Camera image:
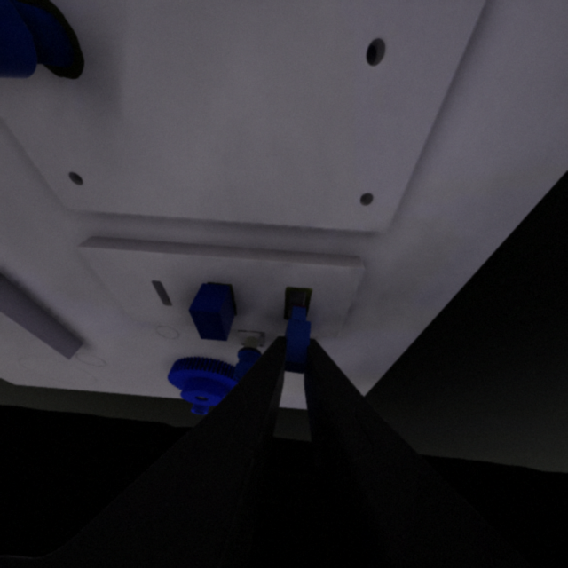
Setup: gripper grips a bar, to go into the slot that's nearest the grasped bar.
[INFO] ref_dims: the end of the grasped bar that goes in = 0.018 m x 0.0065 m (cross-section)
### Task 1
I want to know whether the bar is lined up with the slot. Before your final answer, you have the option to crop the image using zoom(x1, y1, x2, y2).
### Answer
zoom(230, 280, 360, 410)
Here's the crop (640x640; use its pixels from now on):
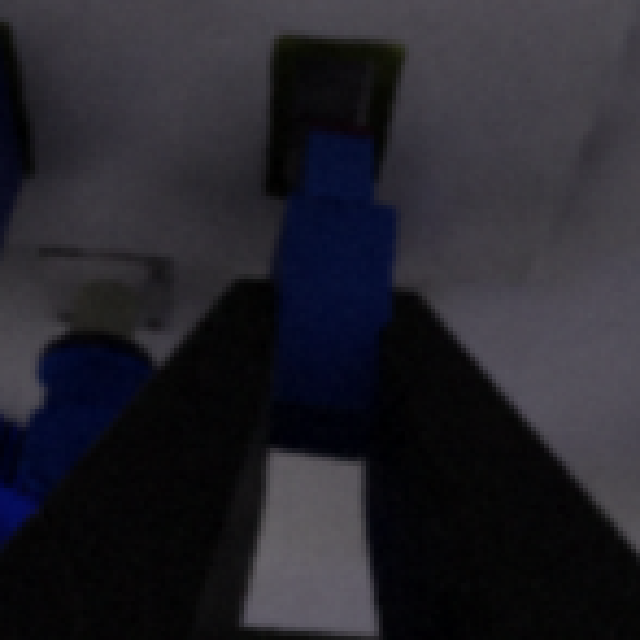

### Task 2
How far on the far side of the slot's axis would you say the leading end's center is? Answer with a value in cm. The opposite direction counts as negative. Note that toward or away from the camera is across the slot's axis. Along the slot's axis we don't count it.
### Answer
0.72

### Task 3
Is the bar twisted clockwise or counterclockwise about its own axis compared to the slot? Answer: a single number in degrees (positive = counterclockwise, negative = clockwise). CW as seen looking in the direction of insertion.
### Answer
-5

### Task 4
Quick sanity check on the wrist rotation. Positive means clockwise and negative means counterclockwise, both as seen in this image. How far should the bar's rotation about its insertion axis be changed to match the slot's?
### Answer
-5°

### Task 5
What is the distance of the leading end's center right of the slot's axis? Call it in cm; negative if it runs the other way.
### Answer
-0.01

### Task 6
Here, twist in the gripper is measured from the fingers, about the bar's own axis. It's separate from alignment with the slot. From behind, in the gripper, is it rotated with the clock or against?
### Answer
with

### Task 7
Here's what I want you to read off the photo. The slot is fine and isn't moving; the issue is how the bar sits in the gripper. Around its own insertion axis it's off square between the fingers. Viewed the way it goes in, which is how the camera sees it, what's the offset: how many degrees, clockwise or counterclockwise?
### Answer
6 degrees clockwise
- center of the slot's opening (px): [327, 128]
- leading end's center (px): [325, 178]
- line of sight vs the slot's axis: 49°

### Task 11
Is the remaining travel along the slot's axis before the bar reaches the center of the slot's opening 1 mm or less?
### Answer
yes
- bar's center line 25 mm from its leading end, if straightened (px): [319, 416]
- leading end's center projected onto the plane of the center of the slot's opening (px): [325, 175]
